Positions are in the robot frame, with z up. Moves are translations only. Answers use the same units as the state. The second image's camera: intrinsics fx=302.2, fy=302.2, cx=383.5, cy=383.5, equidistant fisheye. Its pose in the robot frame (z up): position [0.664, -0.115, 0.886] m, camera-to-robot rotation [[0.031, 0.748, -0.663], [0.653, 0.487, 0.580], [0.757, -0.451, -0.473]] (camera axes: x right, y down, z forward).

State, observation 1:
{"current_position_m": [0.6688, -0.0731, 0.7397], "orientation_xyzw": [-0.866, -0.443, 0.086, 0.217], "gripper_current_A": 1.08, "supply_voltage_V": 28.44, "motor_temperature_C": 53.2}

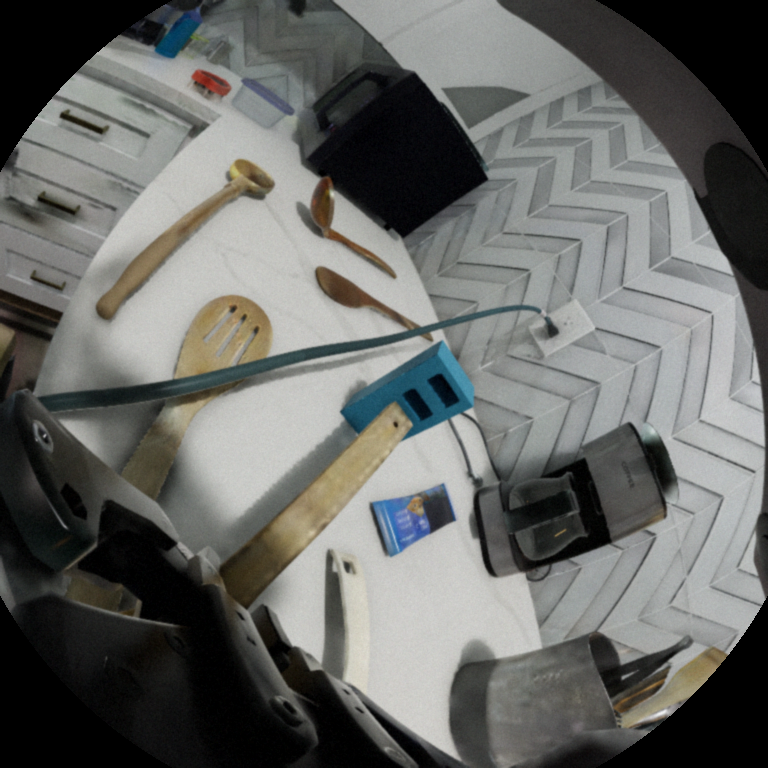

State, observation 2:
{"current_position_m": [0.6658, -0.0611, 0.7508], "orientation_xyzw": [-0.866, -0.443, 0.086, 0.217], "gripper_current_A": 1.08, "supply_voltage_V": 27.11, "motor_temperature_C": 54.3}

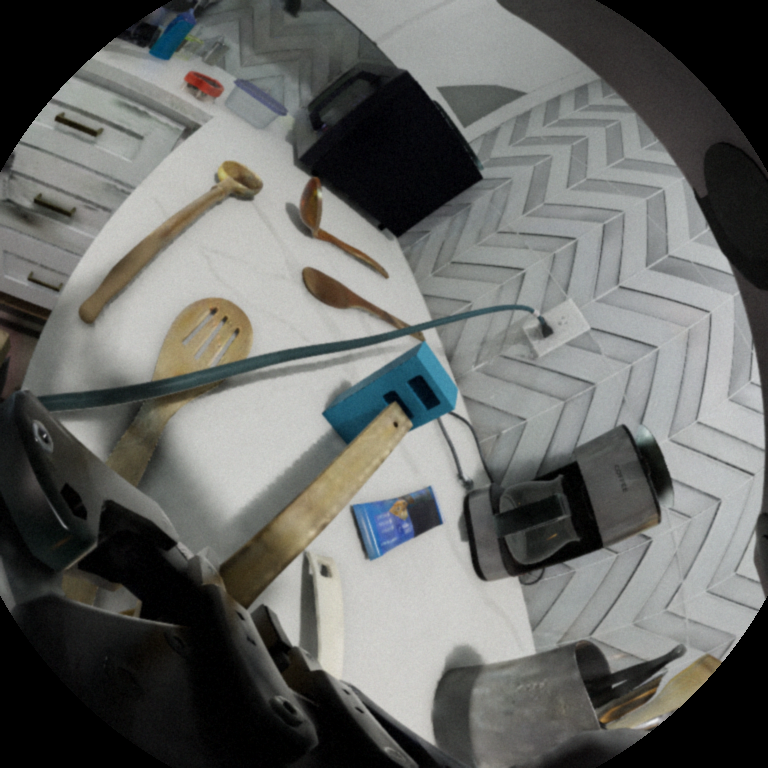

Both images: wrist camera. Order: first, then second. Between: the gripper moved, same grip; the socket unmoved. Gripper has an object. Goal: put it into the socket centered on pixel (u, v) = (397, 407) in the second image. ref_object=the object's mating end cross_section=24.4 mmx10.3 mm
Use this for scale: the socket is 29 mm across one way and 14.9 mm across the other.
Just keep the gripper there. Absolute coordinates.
[0.6658, -0.0611, 0.7508]
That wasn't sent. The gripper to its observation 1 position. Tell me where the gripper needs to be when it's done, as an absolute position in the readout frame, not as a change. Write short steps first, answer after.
Now at [0.6658, -0.0611, 0.7508]
Move by [0.0030, -0.0120, -0.0111]
x: 0.6658 + 0.0030 = 0.6688
y: -0.0611 - 0.0120 = -0.0731
z: 0.7508 - 0.0111 = 0.7397
Answer: [0.6688, -0.0731, 0.7397]
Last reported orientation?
[-0.866, -0.443, 0.086, 0.217]
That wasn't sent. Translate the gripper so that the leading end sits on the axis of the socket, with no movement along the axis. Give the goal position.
[0.6635, -0.0654, 0.7488]
